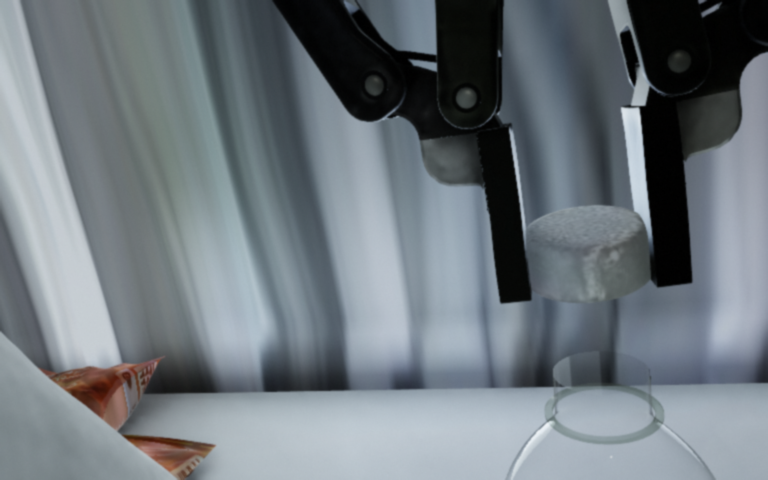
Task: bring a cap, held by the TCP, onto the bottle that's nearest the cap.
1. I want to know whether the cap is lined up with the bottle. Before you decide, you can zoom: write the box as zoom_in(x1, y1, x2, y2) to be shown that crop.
zoom_in(490, 170, 760, 440)
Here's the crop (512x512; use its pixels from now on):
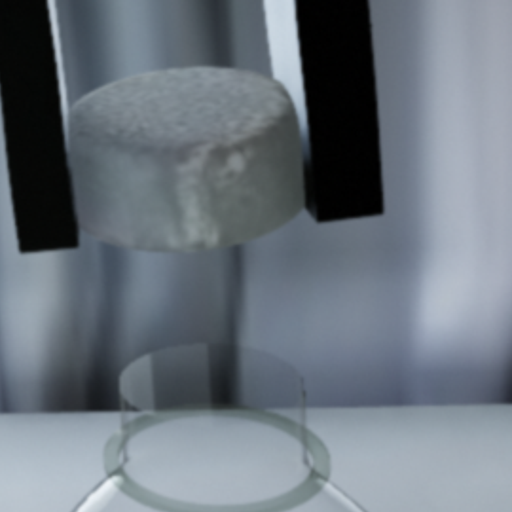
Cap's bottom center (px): (186, 196)
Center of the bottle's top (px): (209, 382)
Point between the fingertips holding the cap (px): (190, 217)
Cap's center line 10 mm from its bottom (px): (177, 121)
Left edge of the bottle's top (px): (117, 382)
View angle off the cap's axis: 63 degrees
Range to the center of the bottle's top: 17.4 cm
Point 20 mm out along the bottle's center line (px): (199, 234)
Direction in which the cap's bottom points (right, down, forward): [0.21, 0.91, 0.36]
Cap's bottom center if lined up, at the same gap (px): (197, 192)

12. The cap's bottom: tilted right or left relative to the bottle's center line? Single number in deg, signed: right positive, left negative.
2

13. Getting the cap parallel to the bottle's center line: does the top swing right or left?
Right

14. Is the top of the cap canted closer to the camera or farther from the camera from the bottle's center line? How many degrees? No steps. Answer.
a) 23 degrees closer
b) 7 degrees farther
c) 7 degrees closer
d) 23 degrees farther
c

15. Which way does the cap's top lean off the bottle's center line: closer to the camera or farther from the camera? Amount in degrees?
Closer, 7 degrees

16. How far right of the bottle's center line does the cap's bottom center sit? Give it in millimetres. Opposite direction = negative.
-1.3

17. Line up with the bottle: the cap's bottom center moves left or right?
Right

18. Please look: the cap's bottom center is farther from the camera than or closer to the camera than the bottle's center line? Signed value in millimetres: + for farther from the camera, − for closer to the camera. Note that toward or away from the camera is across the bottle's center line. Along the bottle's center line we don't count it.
-1.5

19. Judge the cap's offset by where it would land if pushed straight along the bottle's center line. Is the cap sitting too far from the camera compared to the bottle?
No
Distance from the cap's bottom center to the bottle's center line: 2.0 mm
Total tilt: 8 degrees
